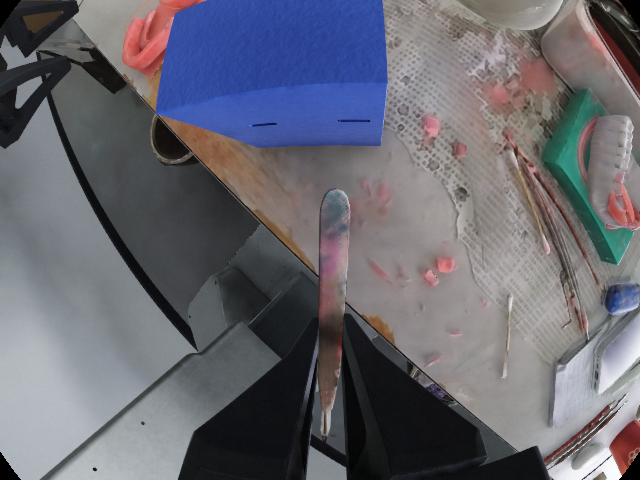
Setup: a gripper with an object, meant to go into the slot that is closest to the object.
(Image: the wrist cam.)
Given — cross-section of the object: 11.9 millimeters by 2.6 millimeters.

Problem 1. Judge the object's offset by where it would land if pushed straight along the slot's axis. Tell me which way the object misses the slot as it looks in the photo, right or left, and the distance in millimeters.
Left, 7 millimeters
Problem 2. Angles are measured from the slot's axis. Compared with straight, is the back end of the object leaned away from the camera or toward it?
Toward the camera
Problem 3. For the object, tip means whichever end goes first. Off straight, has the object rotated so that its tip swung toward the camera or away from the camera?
Away from the camera
